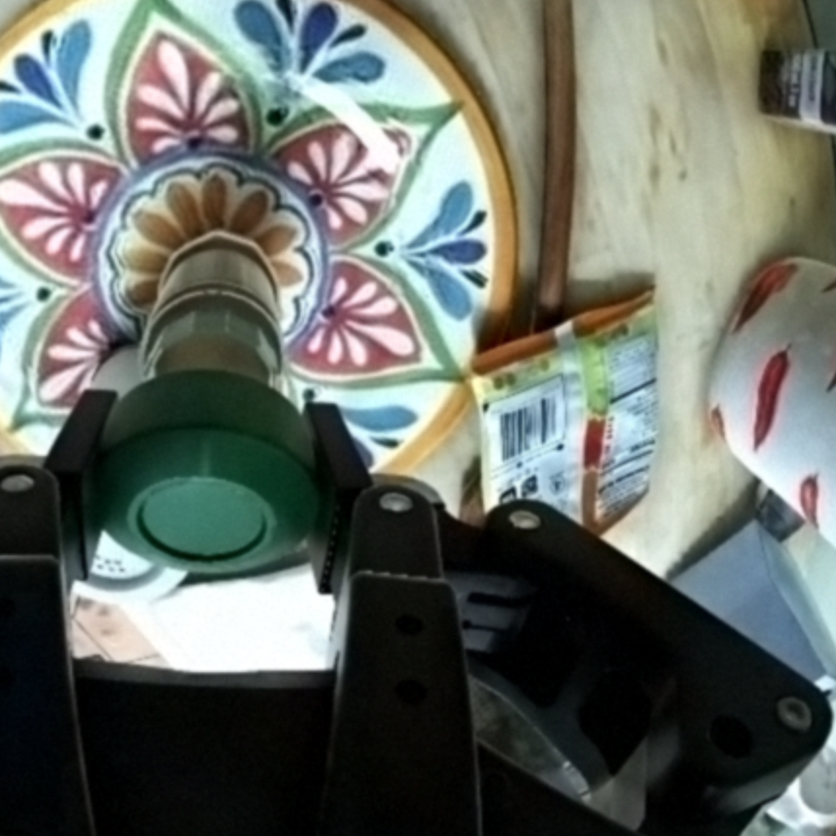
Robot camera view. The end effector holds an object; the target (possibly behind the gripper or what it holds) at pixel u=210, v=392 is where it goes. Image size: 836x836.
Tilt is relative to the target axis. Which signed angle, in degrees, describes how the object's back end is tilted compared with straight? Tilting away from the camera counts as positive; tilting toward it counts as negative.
+13°

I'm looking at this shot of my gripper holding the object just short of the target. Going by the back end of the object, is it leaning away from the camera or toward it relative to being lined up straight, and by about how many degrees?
Away from the camera, 13°

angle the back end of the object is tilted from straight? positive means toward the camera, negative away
-13°

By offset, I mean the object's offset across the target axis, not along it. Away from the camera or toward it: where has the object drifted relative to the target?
Toward it

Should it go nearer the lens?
No

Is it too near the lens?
Yes
